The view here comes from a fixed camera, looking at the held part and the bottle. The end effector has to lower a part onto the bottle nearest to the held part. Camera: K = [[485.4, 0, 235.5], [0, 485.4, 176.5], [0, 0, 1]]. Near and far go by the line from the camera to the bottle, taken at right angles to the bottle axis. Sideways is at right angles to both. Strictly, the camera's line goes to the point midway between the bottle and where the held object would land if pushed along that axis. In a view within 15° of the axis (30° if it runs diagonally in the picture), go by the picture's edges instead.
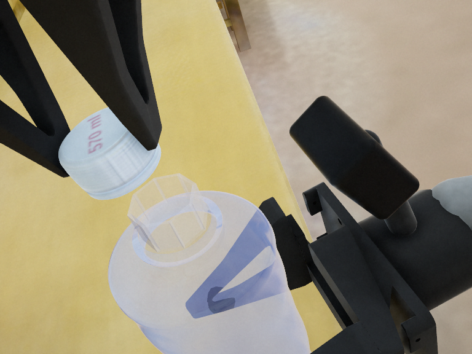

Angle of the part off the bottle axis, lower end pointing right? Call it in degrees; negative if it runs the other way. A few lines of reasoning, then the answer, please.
Lower end at (123, 168)
10 mm back along its center line: (109, 149)
If it were straight, that would be at (112, 148)
The difference has a component of 2.6 px left
At about 2.8 px/mm, that's 2.6 / 2.8 = 0.9 mm
Its upper end leans asin(0.9 / 10) = 5° that way, so its lower end points right
Answer: 5
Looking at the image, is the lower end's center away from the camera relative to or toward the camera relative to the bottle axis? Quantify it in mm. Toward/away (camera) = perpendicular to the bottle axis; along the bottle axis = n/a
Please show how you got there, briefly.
Lower end at (123, 168), bottle at (161, 199)
Gap along the axis ≈ 10.2 mm
Pushed straight on, it lands at (134, 187)
Its miss has a component of 23.3 px away from the camera
Scale that way ≈ 1.63 px/mm
Offset = 23.3 / 1.63 = 14.3 mm
Answer: 14.3 mm away
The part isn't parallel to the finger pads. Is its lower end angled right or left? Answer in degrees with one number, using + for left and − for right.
0
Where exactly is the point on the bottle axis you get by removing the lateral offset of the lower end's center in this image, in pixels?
(150, 179)
